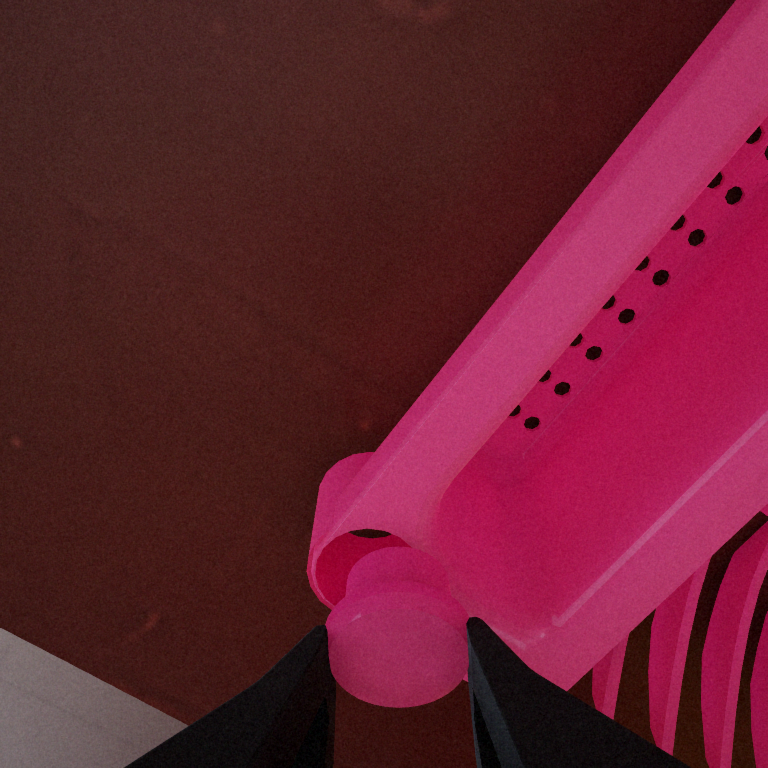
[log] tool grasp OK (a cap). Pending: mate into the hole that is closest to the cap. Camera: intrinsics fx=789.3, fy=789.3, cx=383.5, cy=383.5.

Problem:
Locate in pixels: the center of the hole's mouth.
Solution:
(368, 573)

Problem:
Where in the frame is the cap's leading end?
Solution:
(398, 586)

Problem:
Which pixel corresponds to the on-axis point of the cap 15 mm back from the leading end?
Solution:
(398, 640)

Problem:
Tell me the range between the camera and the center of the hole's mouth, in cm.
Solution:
18.2 cm

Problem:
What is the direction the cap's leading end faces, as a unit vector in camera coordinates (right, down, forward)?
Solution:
[0.01, -0.49, 0.87]

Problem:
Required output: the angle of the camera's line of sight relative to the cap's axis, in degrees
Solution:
44

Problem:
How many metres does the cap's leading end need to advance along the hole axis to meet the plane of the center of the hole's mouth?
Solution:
0.0072 m

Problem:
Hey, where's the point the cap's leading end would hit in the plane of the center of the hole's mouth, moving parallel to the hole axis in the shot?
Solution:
(397, 565)

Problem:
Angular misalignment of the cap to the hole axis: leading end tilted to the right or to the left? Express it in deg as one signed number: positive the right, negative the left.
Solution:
0

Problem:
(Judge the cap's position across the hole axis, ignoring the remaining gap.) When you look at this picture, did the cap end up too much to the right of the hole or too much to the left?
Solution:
right

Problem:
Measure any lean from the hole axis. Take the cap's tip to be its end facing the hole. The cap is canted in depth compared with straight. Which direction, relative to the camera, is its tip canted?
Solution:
Toward the camera

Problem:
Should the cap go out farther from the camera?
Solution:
Yes

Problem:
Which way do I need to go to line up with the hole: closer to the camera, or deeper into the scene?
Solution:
Deeper into the scene.
